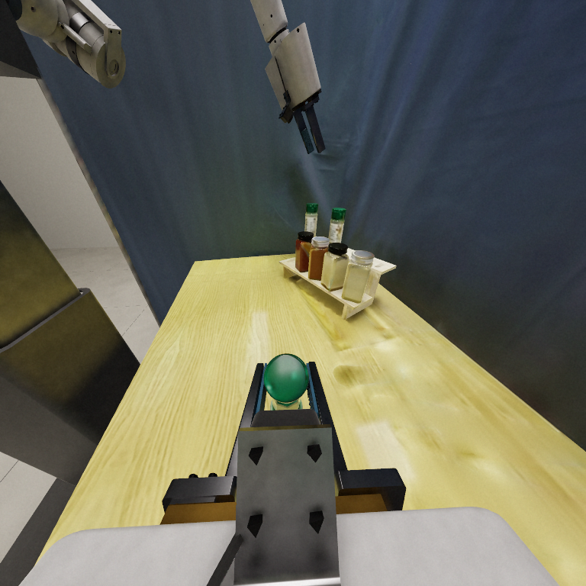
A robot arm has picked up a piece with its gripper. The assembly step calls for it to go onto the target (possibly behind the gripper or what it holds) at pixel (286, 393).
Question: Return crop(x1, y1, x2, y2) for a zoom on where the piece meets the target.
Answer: crop(200, 320, 330, 450)
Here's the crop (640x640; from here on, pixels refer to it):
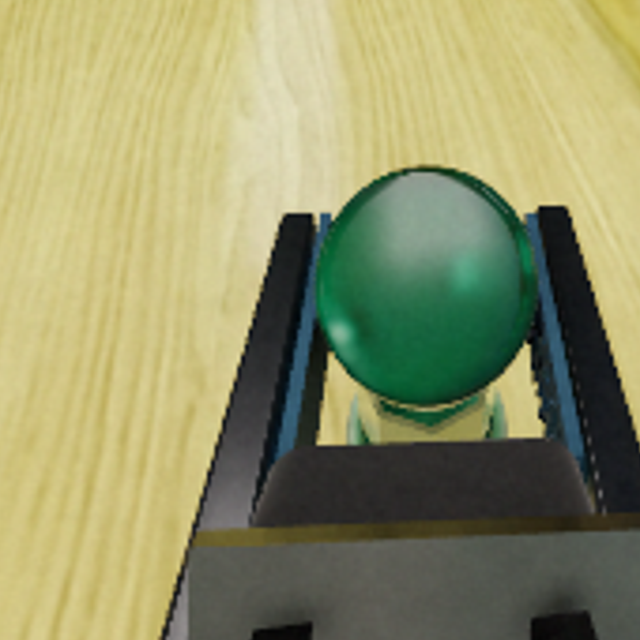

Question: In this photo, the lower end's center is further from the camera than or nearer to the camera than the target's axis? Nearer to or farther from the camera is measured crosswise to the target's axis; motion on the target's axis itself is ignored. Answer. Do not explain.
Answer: Nearer

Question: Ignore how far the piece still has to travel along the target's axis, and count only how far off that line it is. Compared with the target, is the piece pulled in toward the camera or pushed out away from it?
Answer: Pulled in

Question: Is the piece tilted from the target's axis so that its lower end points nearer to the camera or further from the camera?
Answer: Further
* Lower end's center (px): (426, 297)
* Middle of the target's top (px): (427, 359)
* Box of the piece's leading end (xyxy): [328, 197, 523, 410]
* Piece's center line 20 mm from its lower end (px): (426, 279)
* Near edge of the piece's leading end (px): (426, 410)
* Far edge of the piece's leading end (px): (426, 197)
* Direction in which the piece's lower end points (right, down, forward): [-0.03, 0.54, 0.84]
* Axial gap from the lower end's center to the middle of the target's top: 34.9 mm
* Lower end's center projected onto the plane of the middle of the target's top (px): (426, 401)
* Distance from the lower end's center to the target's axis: 8.4 mm
